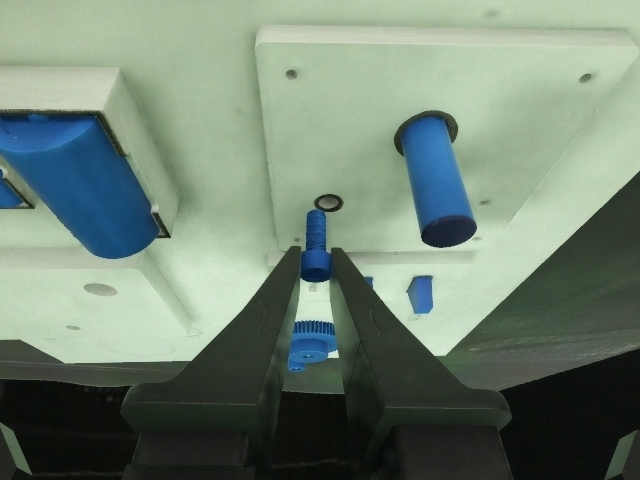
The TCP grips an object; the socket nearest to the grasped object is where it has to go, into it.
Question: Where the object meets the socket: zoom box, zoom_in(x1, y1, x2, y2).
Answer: zoom_in(240, 180, 360, 300)
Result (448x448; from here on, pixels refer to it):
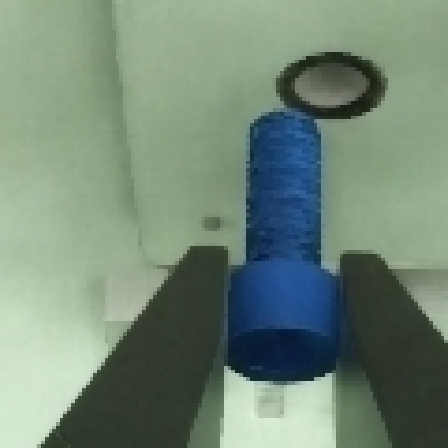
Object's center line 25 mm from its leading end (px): [282, 332]
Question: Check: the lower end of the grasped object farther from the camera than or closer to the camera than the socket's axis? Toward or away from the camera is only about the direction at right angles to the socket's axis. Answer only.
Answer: Closer
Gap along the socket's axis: 9 mm
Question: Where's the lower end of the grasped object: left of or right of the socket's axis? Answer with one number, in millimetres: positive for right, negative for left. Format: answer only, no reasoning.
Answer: -5
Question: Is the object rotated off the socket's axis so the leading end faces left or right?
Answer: Right
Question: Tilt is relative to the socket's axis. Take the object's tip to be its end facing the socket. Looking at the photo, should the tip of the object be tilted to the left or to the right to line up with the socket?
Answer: To the left.
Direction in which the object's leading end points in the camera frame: [0.01, -0.84, 0.55]
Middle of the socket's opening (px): [331, 88]
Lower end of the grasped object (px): [285, 132]
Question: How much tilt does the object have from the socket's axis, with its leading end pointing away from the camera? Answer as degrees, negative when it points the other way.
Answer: 0.3
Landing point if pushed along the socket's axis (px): [283, 66]
